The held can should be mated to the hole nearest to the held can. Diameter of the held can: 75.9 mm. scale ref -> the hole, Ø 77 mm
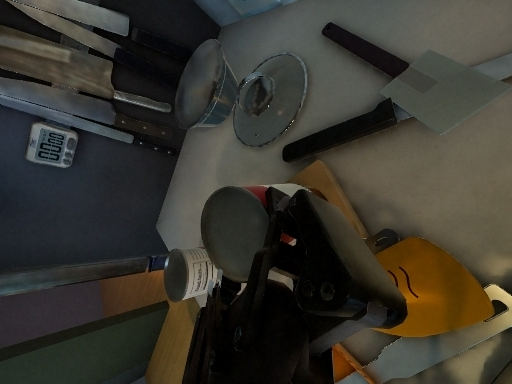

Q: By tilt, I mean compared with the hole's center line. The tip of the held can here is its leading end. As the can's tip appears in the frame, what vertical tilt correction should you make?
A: Tip tilted down
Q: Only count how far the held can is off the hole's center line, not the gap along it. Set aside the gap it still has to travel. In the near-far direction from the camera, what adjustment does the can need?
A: Move it nearer the camera.
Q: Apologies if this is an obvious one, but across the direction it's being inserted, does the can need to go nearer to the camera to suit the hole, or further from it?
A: nearer
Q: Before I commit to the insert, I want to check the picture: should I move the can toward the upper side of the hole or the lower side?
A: Move it toward the lower side in the picture.
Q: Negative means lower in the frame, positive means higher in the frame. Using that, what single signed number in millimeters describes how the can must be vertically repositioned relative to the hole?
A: -2 mm
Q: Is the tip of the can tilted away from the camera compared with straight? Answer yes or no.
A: yes
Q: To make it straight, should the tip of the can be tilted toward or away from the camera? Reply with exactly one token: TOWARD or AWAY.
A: TOWARD
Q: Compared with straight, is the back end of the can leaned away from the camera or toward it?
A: Toward the camera
